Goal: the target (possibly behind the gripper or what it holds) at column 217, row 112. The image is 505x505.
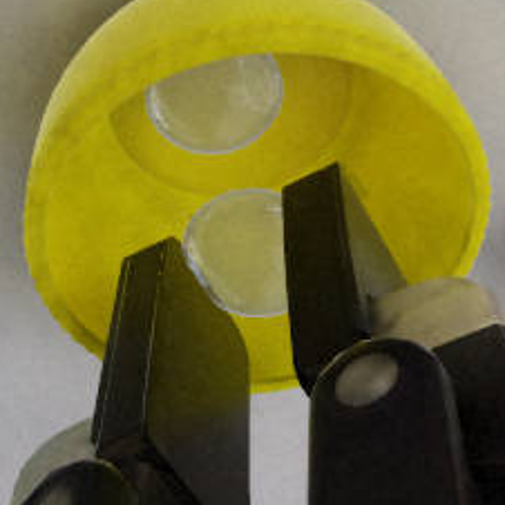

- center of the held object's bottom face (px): (253, 242)
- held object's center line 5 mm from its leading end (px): (256, 266)
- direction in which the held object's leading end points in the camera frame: [-0.05, -0.63, 0.78]
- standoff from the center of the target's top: 19.0 mm
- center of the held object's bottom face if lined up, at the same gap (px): (232, 195)
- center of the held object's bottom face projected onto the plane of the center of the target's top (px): (237, 158)
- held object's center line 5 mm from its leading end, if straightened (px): (258, 268)

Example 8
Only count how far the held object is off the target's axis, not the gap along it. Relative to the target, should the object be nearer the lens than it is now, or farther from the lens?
Nearer

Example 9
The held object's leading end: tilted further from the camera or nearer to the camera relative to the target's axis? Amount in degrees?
further, 3.1°

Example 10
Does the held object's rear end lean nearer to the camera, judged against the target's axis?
yes

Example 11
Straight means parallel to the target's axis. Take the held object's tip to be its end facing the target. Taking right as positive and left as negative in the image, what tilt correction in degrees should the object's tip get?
-3.1°

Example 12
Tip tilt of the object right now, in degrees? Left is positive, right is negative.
-3.1°
